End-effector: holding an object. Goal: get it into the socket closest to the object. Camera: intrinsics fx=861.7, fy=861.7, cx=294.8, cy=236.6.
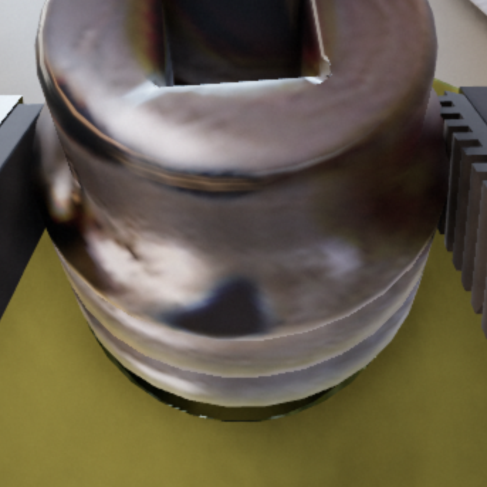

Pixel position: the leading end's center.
(248, 243)

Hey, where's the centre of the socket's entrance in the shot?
(244, 250)

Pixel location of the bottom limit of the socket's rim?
(242, 422)

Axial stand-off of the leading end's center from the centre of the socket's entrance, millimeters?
Unclear from nearly end-on: probably 5 to 18 mm. A look from the side would help.

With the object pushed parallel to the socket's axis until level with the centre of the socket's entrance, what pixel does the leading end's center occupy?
(245, 256)

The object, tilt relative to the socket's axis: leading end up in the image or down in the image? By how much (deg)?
Down, 20 deg

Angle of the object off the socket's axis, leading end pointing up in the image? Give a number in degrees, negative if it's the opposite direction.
-20

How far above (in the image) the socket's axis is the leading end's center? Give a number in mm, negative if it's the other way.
-1

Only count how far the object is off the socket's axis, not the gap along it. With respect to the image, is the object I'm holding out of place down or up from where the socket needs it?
down

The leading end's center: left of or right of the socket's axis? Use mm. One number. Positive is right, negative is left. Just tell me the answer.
0

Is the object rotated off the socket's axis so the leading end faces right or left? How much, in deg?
Right, 4 deg
